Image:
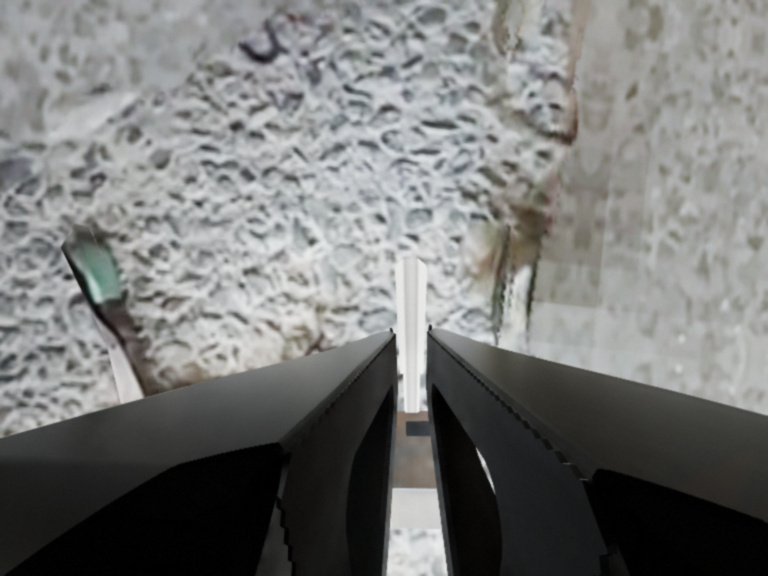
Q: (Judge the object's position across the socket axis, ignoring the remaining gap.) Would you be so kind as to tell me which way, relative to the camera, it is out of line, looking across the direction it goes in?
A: Toward the camera

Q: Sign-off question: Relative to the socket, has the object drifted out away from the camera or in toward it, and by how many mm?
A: In toward the camera, 3.0 mm

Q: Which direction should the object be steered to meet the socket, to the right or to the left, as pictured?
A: It should be steered to the right.

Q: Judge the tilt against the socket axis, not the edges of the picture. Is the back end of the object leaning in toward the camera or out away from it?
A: toward
